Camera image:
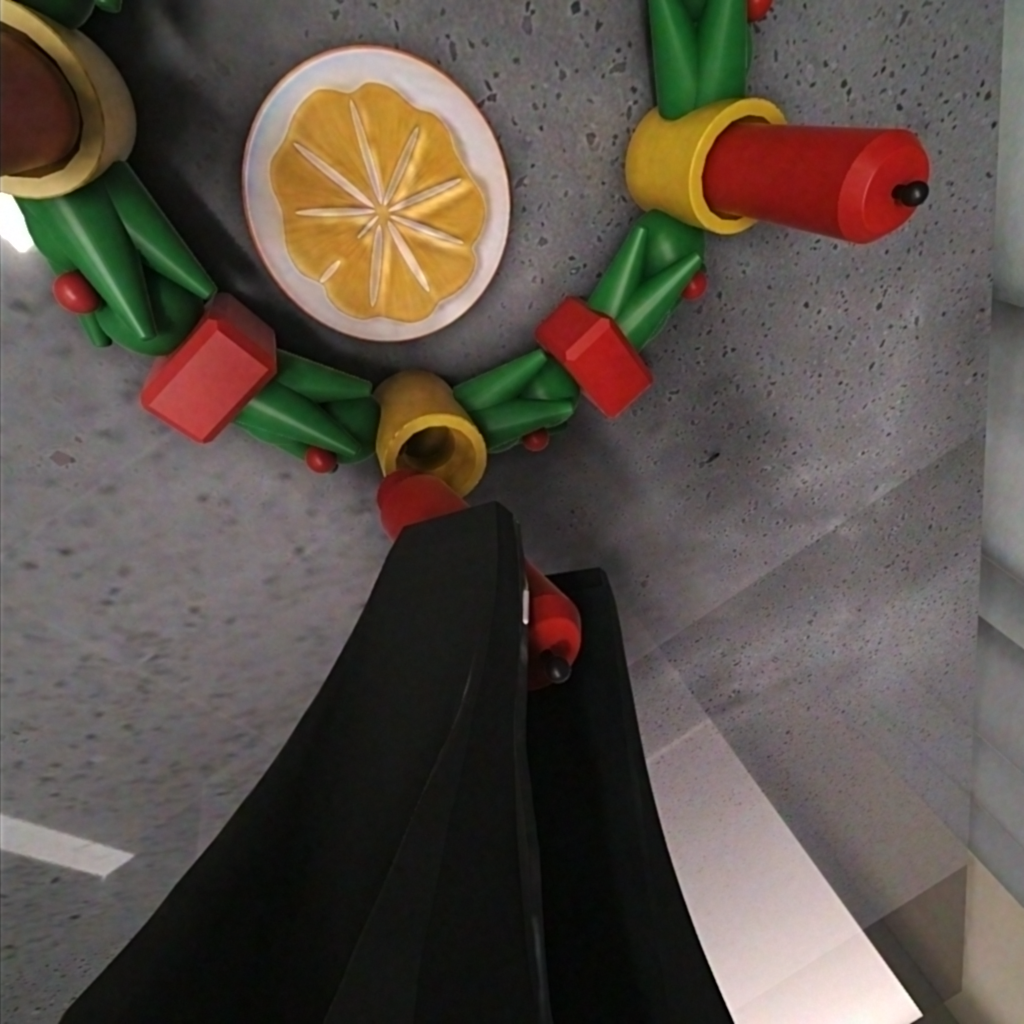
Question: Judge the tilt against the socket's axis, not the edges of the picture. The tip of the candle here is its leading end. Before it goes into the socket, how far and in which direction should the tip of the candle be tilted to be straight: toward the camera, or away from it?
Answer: 4° toward the camera

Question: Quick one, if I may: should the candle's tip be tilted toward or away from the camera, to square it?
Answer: Toward

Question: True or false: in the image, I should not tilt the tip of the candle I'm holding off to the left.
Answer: True

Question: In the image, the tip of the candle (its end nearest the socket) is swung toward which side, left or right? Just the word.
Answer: left

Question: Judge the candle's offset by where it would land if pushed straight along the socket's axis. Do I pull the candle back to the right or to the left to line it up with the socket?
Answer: right

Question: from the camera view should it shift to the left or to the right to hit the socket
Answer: to the right

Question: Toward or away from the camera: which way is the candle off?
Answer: Away from the camera

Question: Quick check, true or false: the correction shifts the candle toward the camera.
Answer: True

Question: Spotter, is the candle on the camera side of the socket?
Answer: No
